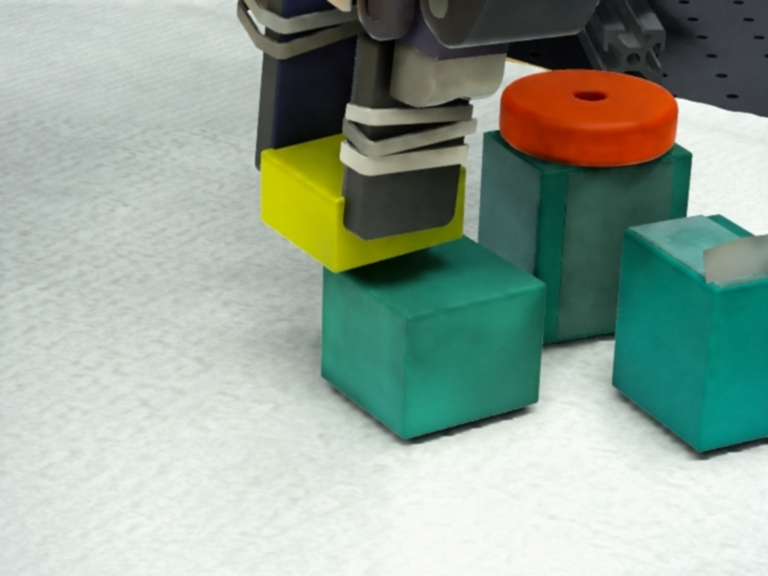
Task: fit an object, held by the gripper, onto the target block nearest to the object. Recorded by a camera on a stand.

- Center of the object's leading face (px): (361, 230)
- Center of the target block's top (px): (433, 270)
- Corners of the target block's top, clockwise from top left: (320, 257), (457, 228), (549, 283), (408, 316)
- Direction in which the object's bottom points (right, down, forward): [-0.03, 0.89, 0.46]
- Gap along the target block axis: 5.9 mm
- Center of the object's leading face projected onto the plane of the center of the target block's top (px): (360, 258)
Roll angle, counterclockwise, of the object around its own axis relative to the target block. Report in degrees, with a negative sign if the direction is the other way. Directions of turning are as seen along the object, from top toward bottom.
2
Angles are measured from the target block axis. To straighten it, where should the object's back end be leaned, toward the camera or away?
It should be leaned away from the camera.
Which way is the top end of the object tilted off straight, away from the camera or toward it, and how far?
Toward the camera, 3 degrees
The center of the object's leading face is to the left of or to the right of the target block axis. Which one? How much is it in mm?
14.1 mm left
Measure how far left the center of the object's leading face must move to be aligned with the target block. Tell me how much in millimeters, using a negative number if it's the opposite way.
-14.1
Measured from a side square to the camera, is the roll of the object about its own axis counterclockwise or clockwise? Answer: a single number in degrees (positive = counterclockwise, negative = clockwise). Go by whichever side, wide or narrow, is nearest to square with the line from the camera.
34
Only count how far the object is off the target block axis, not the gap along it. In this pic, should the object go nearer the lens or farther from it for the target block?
Nearer
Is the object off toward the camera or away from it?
away
